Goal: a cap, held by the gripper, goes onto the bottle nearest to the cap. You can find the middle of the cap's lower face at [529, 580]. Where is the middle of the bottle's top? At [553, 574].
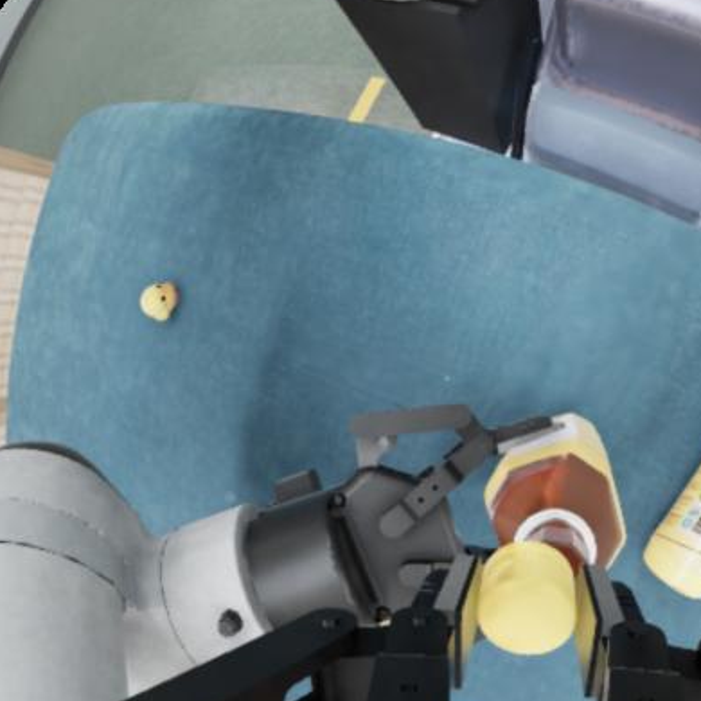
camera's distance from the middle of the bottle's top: 15.7 cm
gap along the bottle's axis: 4 mm
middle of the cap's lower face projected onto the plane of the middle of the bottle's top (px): [530, 575]
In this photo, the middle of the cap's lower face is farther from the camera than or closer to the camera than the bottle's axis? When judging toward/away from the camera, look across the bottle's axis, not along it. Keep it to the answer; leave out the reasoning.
farther
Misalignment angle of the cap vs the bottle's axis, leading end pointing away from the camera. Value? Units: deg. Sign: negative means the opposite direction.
-10
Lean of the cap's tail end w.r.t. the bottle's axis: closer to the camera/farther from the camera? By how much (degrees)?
10° farther
